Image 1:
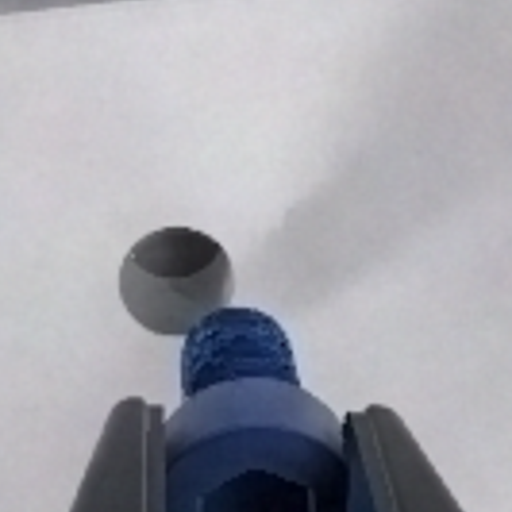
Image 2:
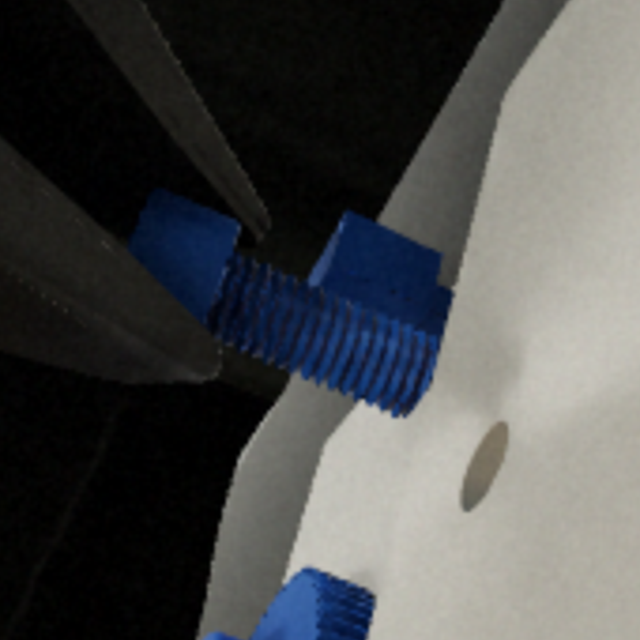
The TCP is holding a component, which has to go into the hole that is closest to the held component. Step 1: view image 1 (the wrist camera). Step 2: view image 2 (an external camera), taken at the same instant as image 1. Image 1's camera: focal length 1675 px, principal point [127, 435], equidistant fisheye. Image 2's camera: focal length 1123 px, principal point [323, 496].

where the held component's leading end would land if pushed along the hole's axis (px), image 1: [229, 314]

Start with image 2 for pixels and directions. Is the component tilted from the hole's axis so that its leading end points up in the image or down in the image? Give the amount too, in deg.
up, 1 degree
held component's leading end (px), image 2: [419, 379]
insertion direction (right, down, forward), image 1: [0.00, -0.42, 0.91]

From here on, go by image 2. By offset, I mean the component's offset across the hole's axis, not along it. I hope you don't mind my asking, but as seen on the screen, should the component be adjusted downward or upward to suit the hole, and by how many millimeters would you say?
Downward, 5 mm

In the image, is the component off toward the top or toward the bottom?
Top
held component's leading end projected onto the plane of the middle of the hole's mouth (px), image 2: [505, 417]
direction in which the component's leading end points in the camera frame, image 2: [0.92, 0.35, 0.19]
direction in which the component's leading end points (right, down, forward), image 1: [0.02, -0.40, 0.92]
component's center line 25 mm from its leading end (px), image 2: [161, 272]
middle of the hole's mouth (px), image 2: [482, 465]
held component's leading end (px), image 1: [236, 356]
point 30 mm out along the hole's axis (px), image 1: [188, 442]
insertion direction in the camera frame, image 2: [0.91, 0.37, 0.20]
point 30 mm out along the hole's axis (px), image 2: [184, 337]
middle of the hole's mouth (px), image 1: [177, 282]
